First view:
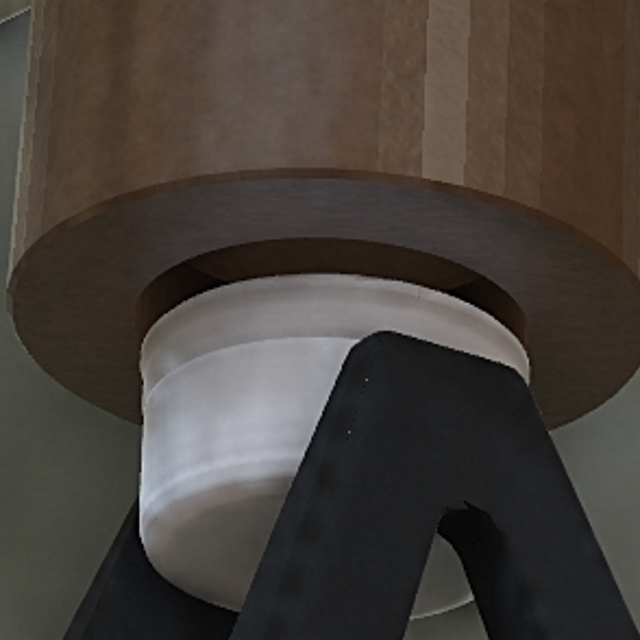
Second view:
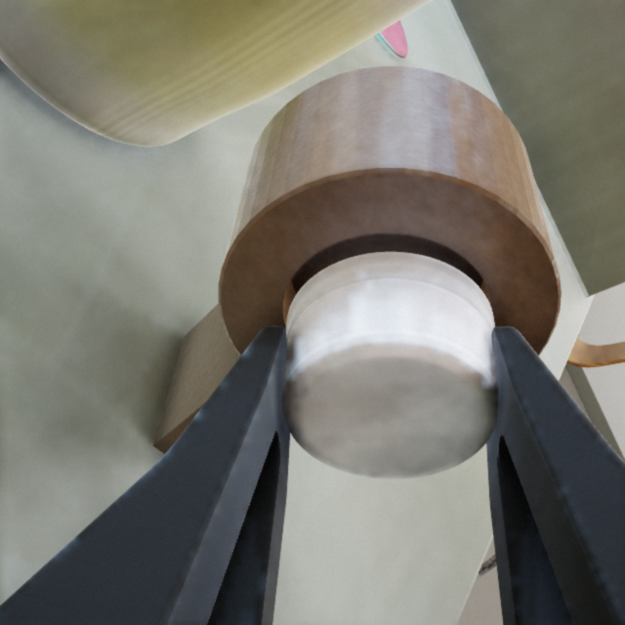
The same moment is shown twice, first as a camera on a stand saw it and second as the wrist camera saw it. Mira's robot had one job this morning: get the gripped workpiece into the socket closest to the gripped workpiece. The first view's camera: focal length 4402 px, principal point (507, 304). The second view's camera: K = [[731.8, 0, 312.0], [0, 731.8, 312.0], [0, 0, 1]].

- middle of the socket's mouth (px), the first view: (331, 329)
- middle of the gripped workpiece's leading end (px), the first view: (335, 360)
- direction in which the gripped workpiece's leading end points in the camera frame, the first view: [0.03, -0.89, 0.45]
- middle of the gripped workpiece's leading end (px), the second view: (388, 330)
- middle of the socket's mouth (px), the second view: (385, 316)
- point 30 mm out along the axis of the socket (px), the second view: (384, 479)
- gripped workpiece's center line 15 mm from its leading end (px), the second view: (389, 406)
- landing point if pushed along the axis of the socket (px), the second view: (388, 317)
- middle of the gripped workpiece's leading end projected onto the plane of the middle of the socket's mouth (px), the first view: (337, 327)
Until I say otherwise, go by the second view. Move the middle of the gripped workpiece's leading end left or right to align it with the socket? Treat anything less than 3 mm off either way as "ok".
ok
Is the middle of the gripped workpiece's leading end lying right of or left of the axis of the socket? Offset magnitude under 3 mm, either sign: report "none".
none
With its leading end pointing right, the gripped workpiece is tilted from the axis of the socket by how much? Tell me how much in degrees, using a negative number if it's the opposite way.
0
